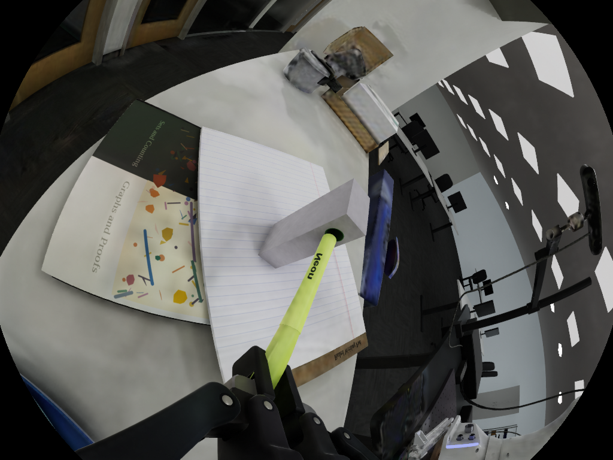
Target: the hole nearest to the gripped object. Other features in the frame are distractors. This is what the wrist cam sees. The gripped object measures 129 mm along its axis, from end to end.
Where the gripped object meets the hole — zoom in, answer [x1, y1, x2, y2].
[300, 210, 400, 310]
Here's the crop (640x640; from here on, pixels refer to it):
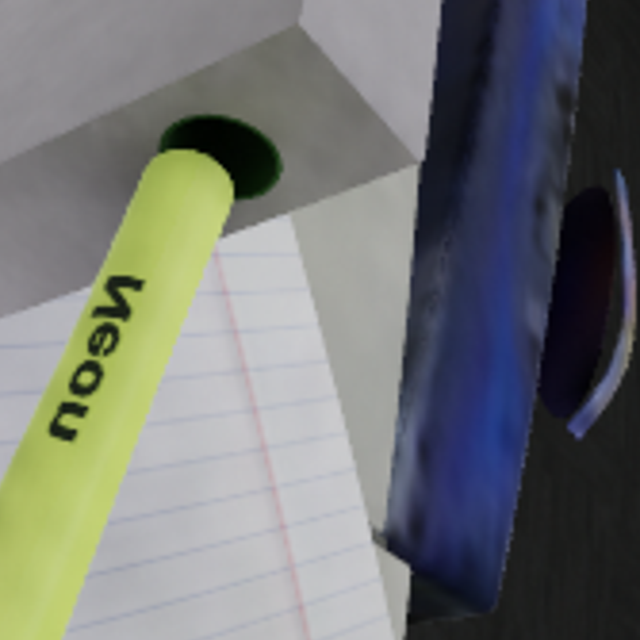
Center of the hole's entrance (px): (220, 159)
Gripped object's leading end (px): (194, 174)
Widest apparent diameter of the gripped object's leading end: 88 px
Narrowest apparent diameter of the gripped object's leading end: 59 px
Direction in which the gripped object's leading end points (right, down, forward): [0.37, -0.66, 0.65]
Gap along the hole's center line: 2.1 mm
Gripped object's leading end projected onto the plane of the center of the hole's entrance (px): (197, 161)

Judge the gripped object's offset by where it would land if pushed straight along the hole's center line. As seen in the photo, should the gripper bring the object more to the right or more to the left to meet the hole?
It should bring it more to the right.

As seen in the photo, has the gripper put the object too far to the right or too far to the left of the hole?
It has put it too far to the left.

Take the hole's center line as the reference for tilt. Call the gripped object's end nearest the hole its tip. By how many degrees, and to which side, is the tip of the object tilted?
6° to the right

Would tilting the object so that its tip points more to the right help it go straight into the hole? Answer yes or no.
no
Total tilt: 6°
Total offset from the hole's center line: 2.9 mm
